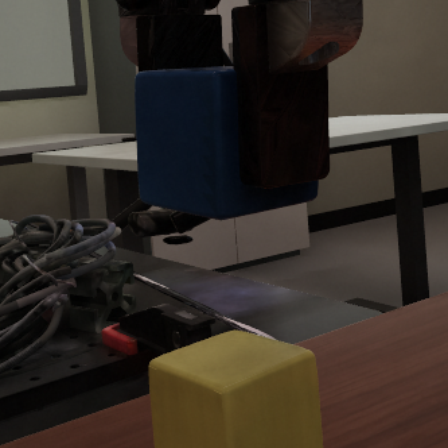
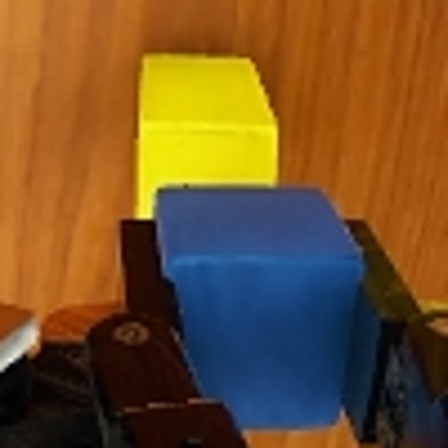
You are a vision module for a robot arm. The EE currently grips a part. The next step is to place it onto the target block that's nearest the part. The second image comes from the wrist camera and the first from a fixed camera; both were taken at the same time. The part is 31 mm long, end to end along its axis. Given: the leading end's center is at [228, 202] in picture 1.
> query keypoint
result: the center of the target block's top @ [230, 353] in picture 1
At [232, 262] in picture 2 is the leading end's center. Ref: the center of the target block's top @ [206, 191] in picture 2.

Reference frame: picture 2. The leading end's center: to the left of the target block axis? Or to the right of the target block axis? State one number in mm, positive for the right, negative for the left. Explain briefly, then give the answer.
Leading end at [232, 262], target block at [206, 191]
Gap along the axis ≈ 35.8 mm
Pushed straight on, it lands at [220, 189]
Its miss has a component of 14.2 px to the right
Scale that way ≈ 4.78 px/mm
Offset = 14.2 / 4.78 = 3.0 mm
Final answer: 3.0

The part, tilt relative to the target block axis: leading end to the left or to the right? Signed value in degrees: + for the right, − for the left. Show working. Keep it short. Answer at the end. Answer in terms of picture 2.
Leading end at [232, 262]
30 mm back along its center line: [257, 348]
If it were straight, that would be at [244, 348]
The difference has a component of 12.9 px to the right
At about 6.68 px/mm, that's 12.9 / 6.68 = 1.9 mm
Its rear end leans asin(1.9 / 30) = 4° that way, so its leading end points to the left
Final answer: -4

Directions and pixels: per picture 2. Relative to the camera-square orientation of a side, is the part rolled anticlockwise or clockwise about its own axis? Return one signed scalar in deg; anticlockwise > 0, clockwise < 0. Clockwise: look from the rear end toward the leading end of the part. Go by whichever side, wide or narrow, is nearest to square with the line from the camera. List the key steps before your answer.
Across its leading end, its midline runs from [147, 260] to [314, 263]
Square to the camera, that would run from [150, 287] to [313, 237]
So it's rolled about 20° clockwise
Final answer: -20

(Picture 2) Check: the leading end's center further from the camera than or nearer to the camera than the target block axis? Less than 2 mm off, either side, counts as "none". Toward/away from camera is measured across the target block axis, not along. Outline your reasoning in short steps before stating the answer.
Picture 2: leading end at [232, 262], target block at [206, 191]
Picture 1: leading end at [228, 202], target block at [230, 353]
Let g be the gap along the axis, d the offset away from picture 2's camera, and s the offset to the right in picture 2
s ≈ 3.0 mm
In picture 2 it looks 13.0 mm out along the axis: 0.37 g + 0.93 d - 0.02 s = 13.0
In picture 1 it looks 33.3 mm out along the axis: 0.95 g - 0.25 d - 0.21 s = 33.3
Solving: g = 35.7 mm, d = -0.2 mm
Final answer: none
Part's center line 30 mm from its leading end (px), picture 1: [223, 71]
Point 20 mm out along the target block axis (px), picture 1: [223, 269]
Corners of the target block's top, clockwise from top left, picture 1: [143, 358], [234, 326], [319, 349], [225, 388]
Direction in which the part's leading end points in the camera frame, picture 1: [0.04, 1.00, 0.09]
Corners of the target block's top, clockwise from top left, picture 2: [138, 122], [280, 126], [270, 256], [135, 253]
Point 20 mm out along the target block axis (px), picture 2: [211, 229]
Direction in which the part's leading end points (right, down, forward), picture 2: [0.04, -0.35, 0.94]
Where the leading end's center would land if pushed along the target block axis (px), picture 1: [240, 355]
